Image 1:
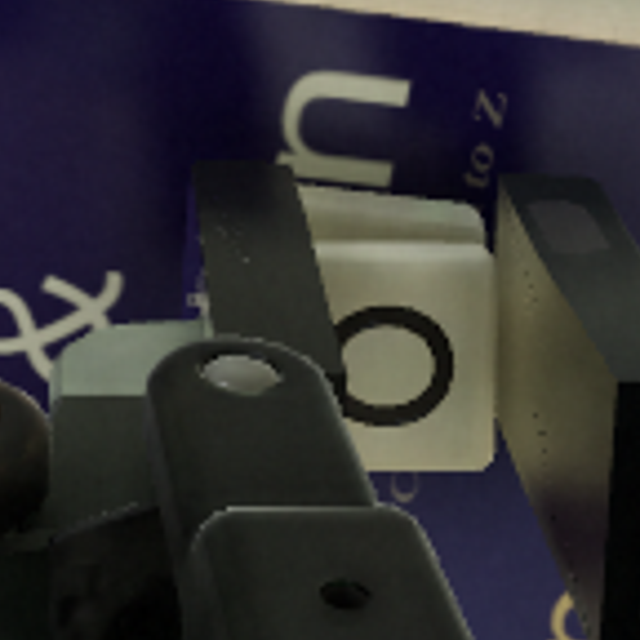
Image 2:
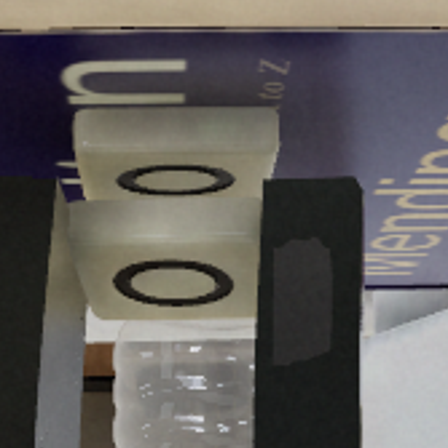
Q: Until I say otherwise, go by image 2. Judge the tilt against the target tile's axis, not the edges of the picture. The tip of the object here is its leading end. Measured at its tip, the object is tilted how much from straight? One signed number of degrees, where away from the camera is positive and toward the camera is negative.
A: +12°
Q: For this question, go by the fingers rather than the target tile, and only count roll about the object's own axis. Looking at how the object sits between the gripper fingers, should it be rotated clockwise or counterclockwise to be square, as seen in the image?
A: Clockwise
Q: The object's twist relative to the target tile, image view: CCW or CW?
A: CCW
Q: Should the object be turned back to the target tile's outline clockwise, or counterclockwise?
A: clockwise
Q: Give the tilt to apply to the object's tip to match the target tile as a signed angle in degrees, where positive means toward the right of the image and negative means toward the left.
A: -3°
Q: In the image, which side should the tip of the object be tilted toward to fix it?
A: Left
